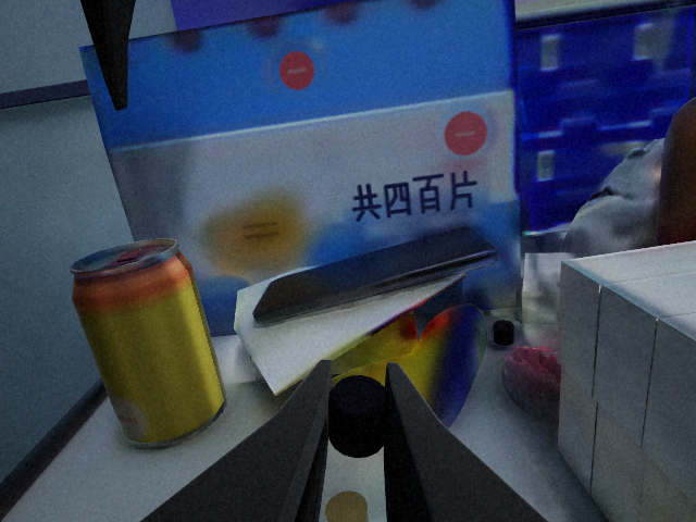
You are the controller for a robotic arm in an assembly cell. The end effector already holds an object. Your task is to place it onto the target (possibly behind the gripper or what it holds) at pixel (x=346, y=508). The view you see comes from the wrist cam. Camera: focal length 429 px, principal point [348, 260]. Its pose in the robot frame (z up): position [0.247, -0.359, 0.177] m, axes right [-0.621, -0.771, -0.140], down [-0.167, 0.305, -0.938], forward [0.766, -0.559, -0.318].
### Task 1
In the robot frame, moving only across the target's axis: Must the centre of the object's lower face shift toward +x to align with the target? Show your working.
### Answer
Move to the right ≈ -6.2 mm, along [-0.52, -0.85, 0.00]
Move away from the viewer ≈ -2.3 mm, along [0.85, -0.52, 0.00]
x: -6.2 × -0.52 + -2.3 × 0.85 = 1.3 mm
=> yes
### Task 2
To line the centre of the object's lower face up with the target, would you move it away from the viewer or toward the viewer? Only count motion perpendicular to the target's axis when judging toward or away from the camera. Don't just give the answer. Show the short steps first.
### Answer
Bottom at [357, 434], target at [346, 508]
Gap along the axis ≈ 21.1 mm
Pushed straight on, it lands at [367, 496]
Its miss has a component of 7.1 px away from the viewer
Scale that way ≈ 3.12 px/mm
Offset = 7.1 / 3.12 = 2.3 mm
=> toward
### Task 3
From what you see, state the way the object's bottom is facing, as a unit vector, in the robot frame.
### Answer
[0.21, 0.04, -0.98]
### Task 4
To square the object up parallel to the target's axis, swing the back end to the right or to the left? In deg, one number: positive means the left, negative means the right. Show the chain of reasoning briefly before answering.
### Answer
Bottom at [357, 434]
10 mm back along its center line: [358, 405]
If it were straight, that would be at [352, 402]
The difference has a component of 5.8 px to the right
At about 4.01 px/mm, that's 5.8 / 4.01 = 1.4 mm
Its back end leans asin(1.4 / 10) = 8° that way, so its bottom points to the left
=> 8
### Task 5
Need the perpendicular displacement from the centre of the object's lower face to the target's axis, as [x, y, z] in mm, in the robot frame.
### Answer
[1.3, 6.5, 0.0]
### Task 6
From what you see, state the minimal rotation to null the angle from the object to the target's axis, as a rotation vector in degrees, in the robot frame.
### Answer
[-2, 12, 0]
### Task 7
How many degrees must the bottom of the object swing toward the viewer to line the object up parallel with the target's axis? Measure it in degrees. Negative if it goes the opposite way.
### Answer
9
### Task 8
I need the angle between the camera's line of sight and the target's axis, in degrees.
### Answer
42°
